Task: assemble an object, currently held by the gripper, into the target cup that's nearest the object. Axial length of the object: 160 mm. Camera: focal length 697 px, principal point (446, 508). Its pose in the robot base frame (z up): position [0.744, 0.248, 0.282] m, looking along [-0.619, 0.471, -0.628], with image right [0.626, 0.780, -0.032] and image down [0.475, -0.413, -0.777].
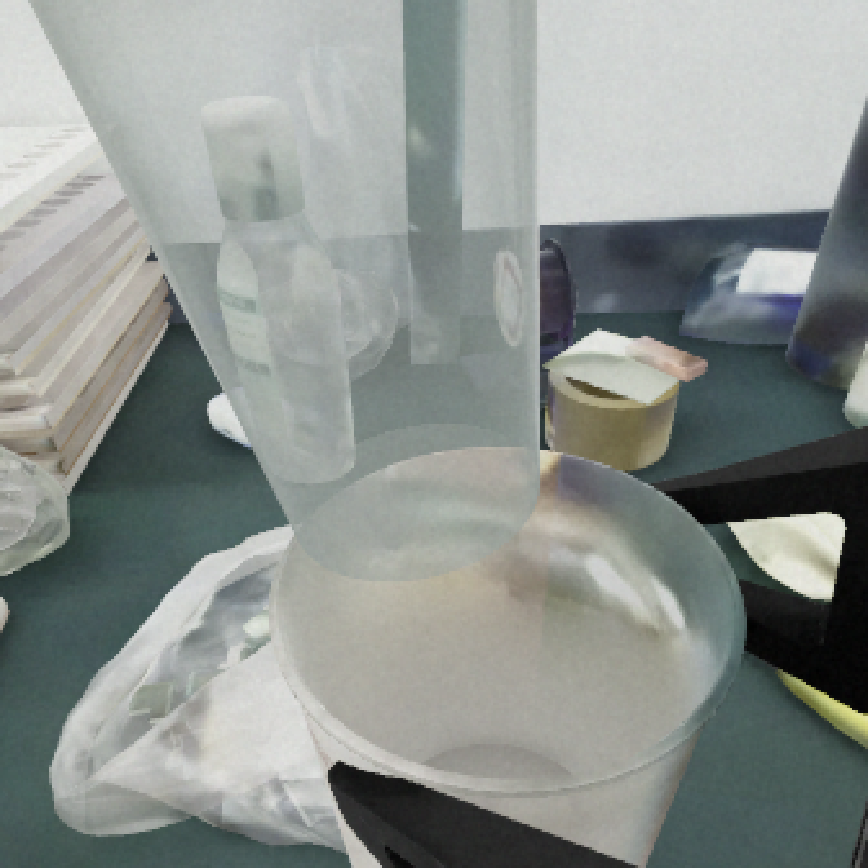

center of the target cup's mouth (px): (502, 574)
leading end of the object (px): (415, 492)
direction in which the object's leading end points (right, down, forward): [0.16, 0.76, 0.63]
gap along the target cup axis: 4.3 mm
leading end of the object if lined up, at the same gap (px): (503, 557)
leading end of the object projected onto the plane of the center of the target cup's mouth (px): (416, 508)
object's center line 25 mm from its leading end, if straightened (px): (407, 386)
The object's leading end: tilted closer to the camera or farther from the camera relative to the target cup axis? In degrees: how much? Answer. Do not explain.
0°
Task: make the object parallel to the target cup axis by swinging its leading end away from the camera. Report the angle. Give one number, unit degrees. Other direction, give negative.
0
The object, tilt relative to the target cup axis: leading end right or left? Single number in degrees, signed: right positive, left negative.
7
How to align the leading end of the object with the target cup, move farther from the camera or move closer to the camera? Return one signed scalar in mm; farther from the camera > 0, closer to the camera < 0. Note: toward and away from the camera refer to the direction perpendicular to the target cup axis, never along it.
-20.8
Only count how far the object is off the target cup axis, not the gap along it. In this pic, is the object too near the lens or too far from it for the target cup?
Too far
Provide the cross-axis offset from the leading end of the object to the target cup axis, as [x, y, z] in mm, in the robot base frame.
[26.8, 0.4, 0.0]
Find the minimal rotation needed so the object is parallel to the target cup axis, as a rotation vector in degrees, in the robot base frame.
[-6, 4, 0]
